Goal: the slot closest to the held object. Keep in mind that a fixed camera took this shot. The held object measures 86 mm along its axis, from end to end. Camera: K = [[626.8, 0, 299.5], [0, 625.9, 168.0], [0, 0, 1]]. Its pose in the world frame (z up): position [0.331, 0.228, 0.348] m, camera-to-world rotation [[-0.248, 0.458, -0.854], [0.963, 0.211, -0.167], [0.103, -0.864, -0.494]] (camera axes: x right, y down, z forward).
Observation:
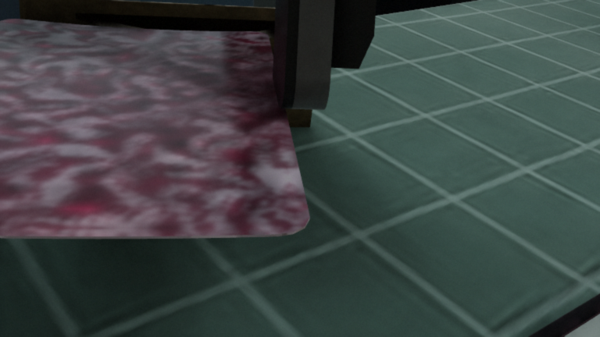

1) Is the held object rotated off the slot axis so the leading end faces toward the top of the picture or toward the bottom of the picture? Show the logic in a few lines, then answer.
Leading end at (140, 27)
50 mm back along its center line: (98, 106)
If it were straight, that would be at (131, 41)
The difference has a component of 65.8 px toward the bottom of the picture
At about 6.8 px/mm, that's 65.8 / 6.8 = 9.7 mm
Its back end leans asin(9.7 / 50) = 11° that way, so its leading end points toward the top of the picture
Answer: Up
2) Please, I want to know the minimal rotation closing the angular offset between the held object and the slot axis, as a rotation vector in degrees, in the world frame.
[4, -11, 6]
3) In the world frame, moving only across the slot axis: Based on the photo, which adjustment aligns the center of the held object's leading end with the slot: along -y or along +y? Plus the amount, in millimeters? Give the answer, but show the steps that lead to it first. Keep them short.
Move right ≈ 15.1 mm, along [-0.45, 0.89, 0.05]
Move toward the bottom of the picture ≈ 1.3 mm, along [0.22, 0.16, -0.96]
y: 15.1 × 0.89 + 1.3 × 0.16 = 13.6 mm
Answer: 13.6 mm +y
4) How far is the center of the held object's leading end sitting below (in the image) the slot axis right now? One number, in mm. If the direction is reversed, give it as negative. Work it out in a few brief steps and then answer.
Leading end at (140, 27), slot at (204, 29)
Gap along the axis ≈ 14.9 mm
Pushed straight in, it lands at (141, 24)
Its miss has a component of 5.4 px toward the top of the picture
Scale that way ≈ 4.16 px/mm
Offset = 5.4 / 4.16 = 1.3 mm
Answer: -1.3
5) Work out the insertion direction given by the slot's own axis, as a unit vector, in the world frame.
[-0.87, -0.42, -0.27]
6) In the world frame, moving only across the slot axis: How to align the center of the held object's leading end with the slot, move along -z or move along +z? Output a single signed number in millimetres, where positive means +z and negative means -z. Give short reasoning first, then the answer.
Move right ≈ 15.1 mm, along [-0.45, 0.89, 0.05]
Move toward the bottom of the picture ≈ 1.3 mm, along [0.22, 0.16, -0.96]
z: 15.1 × 0.05 + 1.3 × -0.96 = -0.5 mm
Answer: -0.5
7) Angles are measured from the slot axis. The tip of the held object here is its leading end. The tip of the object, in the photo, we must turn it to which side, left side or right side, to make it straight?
left
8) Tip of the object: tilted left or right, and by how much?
Right by 6°
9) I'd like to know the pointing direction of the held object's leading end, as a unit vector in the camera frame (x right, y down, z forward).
[-0.10, -0.44, 0.89]
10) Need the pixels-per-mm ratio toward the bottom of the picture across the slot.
4.1
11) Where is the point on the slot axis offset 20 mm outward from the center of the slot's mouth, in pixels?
(210, 33)
